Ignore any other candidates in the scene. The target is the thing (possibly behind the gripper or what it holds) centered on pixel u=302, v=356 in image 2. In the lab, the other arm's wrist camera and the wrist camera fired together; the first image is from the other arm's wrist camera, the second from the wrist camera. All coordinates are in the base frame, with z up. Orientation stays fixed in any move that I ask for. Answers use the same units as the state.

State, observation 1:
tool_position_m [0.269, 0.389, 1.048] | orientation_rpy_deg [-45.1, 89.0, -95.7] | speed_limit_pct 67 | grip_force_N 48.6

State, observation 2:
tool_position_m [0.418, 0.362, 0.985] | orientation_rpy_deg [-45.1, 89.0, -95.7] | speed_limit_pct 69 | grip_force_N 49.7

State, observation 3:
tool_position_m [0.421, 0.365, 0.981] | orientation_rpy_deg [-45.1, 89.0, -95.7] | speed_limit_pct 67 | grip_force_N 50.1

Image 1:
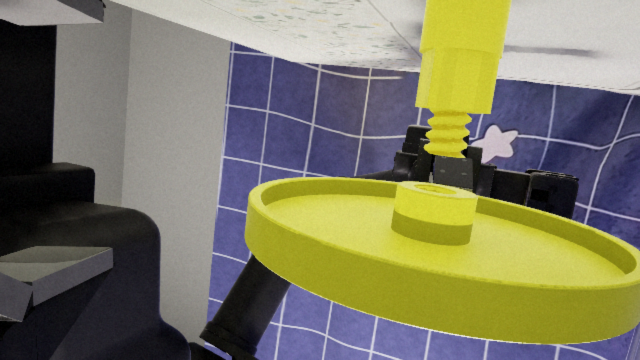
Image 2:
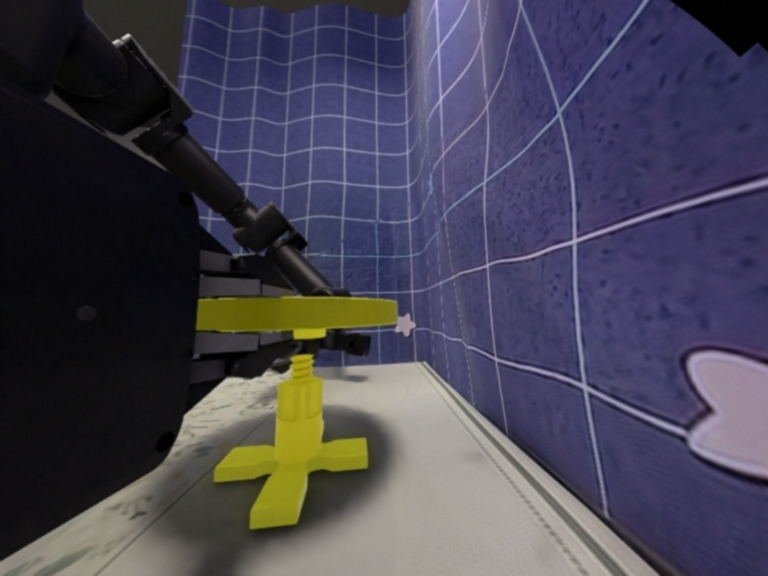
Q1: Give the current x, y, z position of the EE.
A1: [0.421, 0.365, 0.981]

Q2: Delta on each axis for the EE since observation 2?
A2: [0.003, 0.003, -0.004]

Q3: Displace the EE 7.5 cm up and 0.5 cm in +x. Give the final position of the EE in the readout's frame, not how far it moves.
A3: [0.426, 0.365, 1.056]
